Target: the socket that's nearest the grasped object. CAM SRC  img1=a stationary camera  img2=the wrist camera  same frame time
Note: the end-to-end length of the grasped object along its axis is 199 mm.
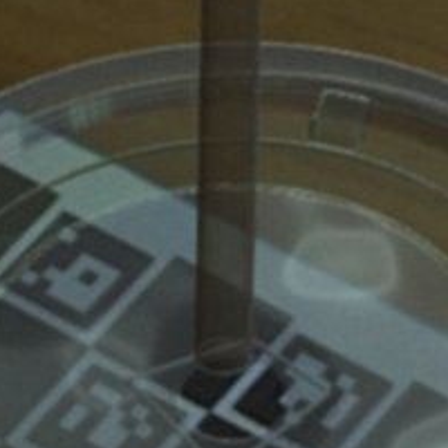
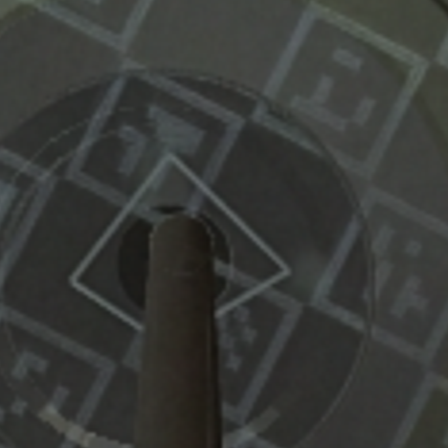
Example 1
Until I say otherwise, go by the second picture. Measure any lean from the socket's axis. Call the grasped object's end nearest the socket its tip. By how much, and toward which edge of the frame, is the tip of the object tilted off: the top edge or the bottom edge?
11.9° toward the top edge

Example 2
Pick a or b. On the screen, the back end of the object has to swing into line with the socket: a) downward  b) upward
b

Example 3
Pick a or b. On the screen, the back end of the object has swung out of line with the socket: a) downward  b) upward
a
